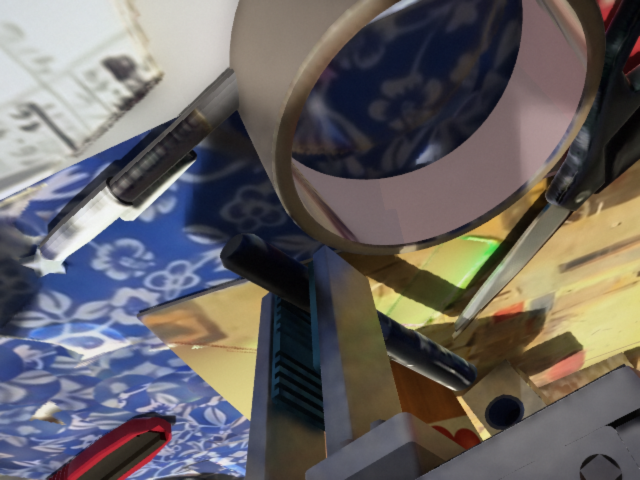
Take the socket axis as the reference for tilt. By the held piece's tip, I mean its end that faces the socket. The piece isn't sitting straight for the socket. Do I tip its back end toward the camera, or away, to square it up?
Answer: Toward
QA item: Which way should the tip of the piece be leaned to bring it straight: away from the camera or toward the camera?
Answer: The tip should be leaned 7.4° away from the camera.
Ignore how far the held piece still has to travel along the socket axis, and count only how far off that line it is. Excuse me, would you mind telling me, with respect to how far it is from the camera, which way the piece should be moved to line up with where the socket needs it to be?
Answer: Farther from the camera
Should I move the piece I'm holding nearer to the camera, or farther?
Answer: I should move it farther.
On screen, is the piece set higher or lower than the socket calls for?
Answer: higher
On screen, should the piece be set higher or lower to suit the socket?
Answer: lower
